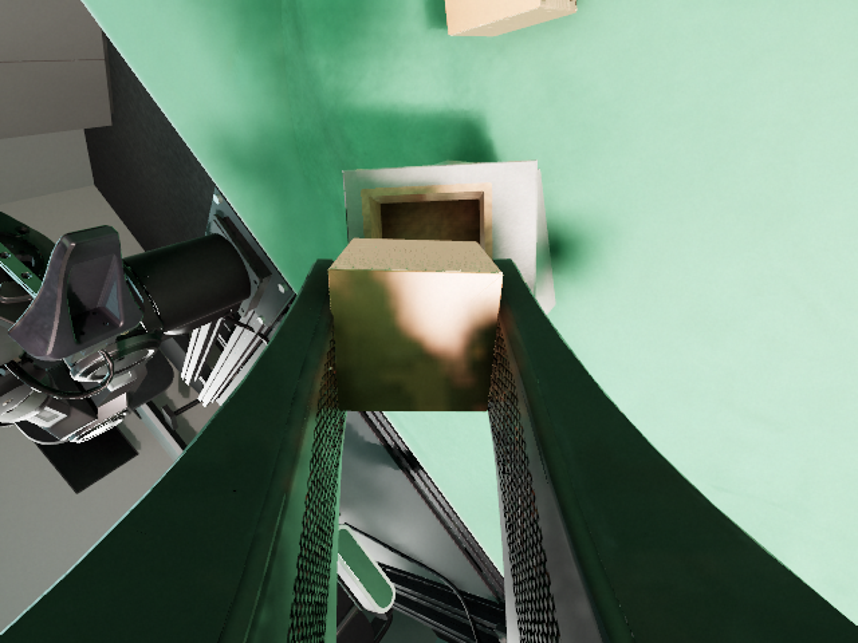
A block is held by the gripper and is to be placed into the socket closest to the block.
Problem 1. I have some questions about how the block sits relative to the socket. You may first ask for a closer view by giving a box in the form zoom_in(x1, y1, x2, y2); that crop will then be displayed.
zoom_in(230, 160, 540, 470)
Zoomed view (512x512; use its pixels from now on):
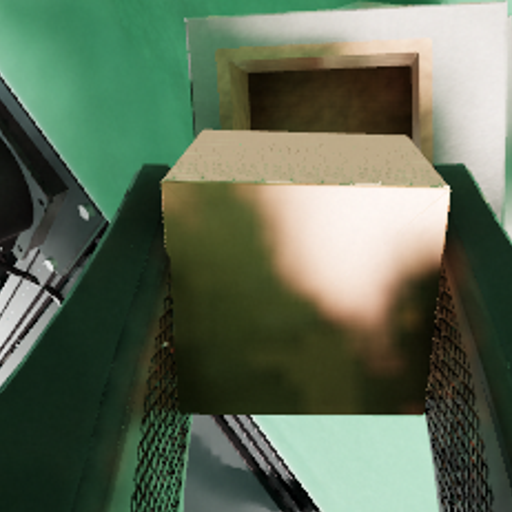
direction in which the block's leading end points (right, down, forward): [-0.04, -0.39, 0.92]
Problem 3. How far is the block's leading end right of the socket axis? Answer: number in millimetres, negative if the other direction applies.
-2.6
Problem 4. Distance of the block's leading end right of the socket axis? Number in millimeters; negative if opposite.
-2.6
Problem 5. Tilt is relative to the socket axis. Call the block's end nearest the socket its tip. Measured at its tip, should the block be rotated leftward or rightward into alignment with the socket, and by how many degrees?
Rightward, 5°
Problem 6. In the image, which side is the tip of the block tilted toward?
Left
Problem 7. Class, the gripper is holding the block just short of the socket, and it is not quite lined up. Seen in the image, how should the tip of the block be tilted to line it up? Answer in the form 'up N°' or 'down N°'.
down 12°
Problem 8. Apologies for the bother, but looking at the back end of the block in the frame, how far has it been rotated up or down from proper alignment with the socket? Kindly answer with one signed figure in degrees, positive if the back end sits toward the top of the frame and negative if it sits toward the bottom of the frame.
-12°
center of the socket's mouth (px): (326, 149)
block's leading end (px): (303, 225)
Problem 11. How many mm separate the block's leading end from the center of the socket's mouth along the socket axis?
Can't tell exactly when looking along the axis: roughly 13 to 26 mm. A look from the side would help.
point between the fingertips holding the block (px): (304, 213)
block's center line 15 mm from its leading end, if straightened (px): (293, 239)
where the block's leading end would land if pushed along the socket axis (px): (312, 214)
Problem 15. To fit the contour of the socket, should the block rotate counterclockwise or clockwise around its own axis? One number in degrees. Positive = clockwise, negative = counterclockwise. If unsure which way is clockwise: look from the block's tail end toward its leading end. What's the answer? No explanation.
-4
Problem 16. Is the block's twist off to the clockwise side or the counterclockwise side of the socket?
clockwise
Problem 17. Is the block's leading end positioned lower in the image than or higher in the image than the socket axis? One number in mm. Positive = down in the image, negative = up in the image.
11.8
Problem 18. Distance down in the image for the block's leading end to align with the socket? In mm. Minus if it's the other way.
-11.8
